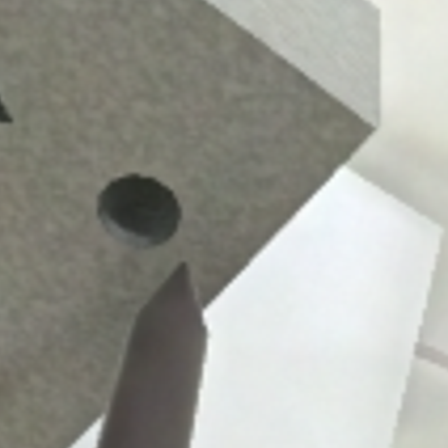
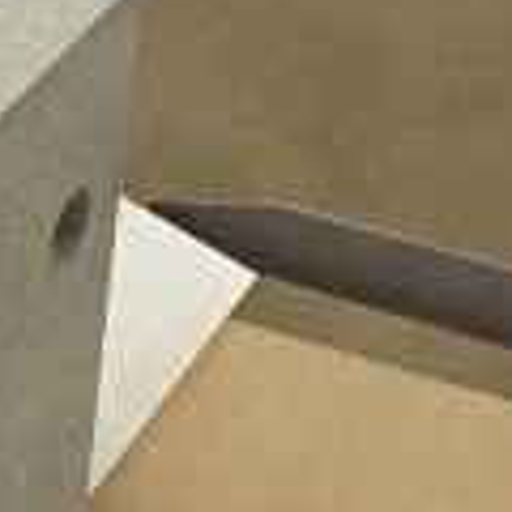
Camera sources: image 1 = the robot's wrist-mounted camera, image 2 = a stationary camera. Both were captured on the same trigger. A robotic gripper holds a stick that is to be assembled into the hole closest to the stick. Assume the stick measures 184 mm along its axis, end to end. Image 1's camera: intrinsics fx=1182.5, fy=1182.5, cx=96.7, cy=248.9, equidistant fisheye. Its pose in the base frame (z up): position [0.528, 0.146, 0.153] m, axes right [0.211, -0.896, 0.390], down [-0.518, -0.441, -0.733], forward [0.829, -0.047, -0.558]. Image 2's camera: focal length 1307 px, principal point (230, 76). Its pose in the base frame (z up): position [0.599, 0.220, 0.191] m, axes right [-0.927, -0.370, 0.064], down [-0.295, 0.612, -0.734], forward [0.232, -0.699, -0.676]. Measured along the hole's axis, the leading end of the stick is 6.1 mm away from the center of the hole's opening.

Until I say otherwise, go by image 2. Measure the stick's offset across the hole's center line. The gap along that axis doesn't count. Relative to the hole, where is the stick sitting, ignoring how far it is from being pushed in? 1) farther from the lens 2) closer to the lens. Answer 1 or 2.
1
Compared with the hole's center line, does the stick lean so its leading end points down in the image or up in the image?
down
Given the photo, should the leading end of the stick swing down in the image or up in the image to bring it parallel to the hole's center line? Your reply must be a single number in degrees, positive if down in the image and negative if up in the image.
-3
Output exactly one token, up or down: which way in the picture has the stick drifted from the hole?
up
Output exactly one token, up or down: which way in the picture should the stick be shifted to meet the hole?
down
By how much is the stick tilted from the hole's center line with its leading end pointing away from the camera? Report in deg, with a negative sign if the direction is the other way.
2
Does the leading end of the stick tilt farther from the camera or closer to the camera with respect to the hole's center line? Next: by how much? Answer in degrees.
farther, 2°
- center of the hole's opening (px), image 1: (138, 212)
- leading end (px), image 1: (183, 264)
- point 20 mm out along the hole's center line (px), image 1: (102, 309)
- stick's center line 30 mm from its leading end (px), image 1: (147, 429)
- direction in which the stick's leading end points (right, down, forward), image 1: [0.17, -0.48, 0.86]
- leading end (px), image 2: (146, 205)
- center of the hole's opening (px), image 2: (69, 231)
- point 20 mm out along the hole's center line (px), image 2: (241, 292)
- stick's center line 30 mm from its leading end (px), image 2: (410, 280)
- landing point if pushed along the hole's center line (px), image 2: (97, 188)
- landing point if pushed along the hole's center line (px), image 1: (191, 237)
